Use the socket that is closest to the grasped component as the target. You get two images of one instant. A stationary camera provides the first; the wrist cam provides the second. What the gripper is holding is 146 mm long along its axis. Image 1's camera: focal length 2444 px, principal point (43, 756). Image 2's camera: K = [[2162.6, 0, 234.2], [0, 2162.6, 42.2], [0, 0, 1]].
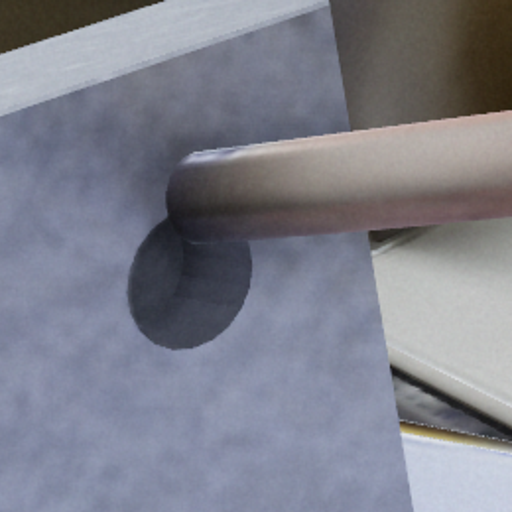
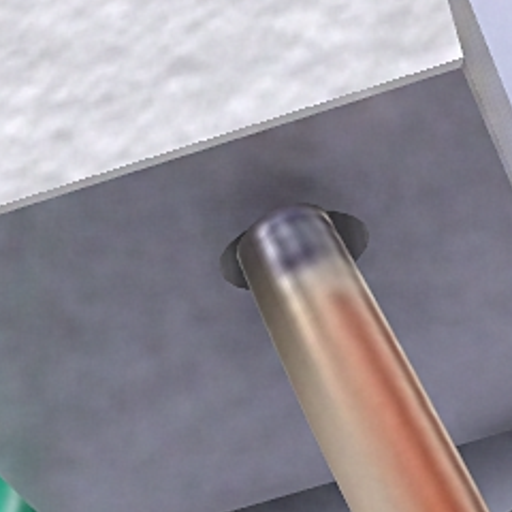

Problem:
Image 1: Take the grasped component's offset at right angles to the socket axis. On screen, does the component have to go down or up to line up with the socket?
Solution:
Down
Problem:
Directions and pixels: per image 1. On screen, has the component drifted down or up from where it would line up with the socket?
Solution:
Up
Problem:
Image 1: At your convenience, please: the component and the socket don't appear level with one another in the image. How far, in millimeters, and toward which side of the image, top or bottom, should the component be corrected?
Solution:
Toward the bottom, 7.7 mm
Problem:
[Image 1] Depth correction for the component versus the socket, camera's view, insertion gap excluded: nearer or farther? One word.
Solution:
farther
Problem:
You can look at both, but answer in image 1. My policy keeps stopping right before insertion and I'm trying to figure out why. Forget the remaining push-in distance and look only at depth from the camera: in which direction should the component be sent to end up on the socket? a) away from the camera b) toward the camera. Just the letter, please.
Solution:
a
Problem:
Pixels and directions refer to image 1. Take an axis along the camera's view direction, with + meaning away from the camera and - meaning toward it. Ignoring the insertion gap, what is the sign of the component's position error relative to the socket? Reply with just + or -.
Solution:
-
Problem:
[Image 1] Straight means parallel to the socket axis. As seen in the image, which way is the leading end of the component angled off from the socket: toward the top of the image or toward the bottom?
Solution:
bottom
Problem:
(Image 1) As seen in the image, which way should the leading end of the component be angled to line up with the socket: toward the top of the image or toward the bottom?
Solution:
top
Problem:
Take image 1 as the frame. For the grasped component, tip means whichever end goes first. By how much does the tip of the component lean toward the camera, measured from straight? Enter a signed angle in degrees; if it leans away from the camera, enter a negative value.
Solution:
10.4°
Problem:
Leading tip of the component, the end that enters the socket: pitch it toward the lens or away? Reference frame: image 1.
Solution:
Away
